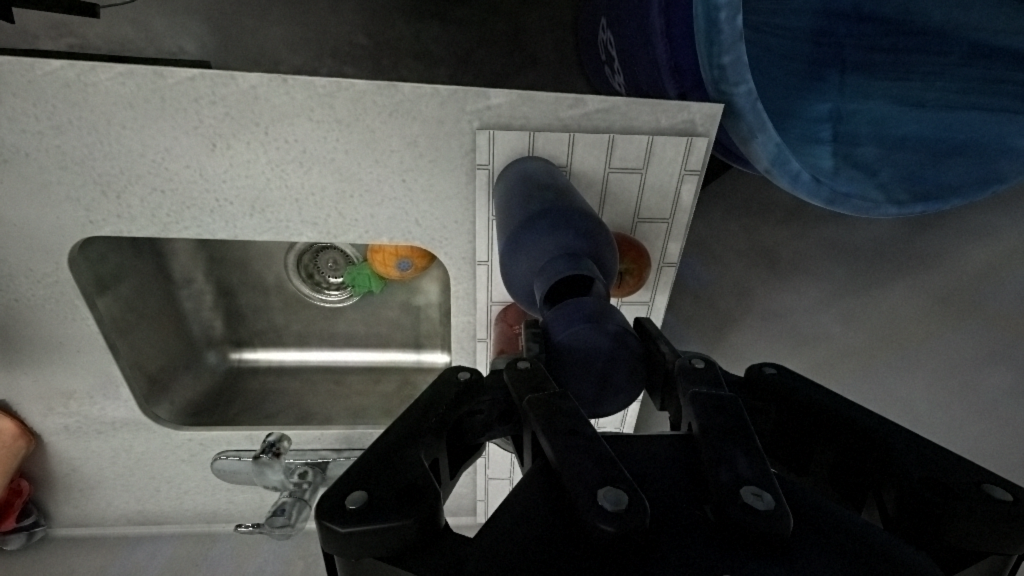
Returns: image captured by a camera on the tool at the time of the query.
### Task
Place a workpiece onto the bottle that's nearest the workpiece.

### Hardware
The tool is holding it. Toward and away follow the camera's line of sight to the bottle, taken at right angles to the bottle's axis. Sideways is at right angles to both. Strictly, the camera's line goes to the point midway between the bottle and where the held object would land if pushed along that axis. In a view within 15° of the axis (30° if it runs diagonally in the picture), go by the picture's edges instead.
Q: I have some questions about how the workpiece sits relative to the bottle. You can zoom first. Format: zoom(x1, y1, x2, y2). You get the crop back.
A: zoom(520, 220, 700, 400)
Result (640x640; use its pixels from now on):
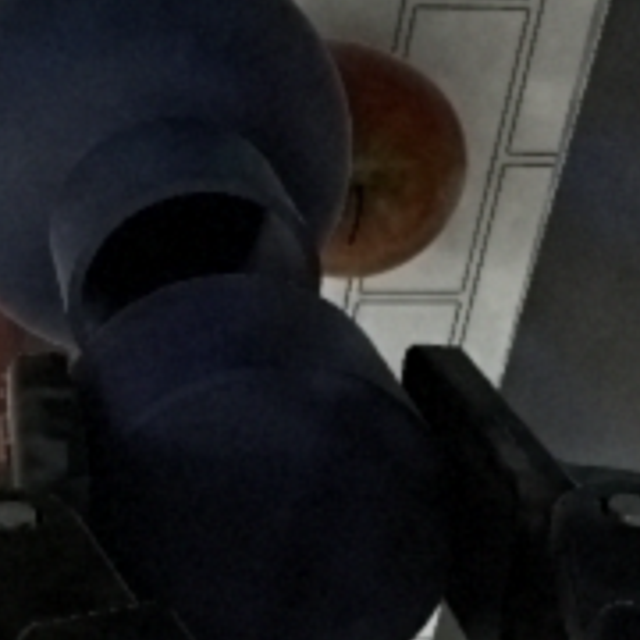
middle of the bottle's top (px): (194, 294)
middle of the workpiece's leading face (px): (222, 429)
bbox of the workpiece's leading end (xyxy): [53, 271, 393, 575]
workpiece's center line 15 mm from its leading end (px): (244, 489)
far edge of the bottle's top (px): (232, 392)
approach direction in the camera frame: [-0.07, -0.47, 0.88]

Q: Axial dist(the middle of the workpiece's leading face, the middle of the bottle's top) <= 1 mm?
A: no
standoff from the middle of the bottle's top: 28.4 mm
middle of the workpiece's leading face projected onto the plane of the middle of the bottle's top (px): (178, 312)

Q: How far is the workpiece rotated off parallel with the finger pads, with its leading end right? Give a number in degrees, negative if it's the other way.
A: 0

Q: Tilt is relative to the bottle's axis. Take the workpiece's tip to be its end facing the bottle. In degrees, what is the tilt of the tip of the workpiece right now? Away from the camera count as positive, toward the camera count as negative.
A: +9°

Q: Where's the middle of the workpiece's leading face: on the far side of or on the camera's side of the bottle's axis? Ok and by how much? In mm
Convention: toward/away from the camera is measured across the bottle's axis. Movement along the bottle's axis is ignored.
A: 1.8 mm to the far side

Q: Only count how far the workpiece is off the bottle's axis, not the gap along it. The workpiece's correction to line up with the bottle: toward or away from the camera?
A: Toward
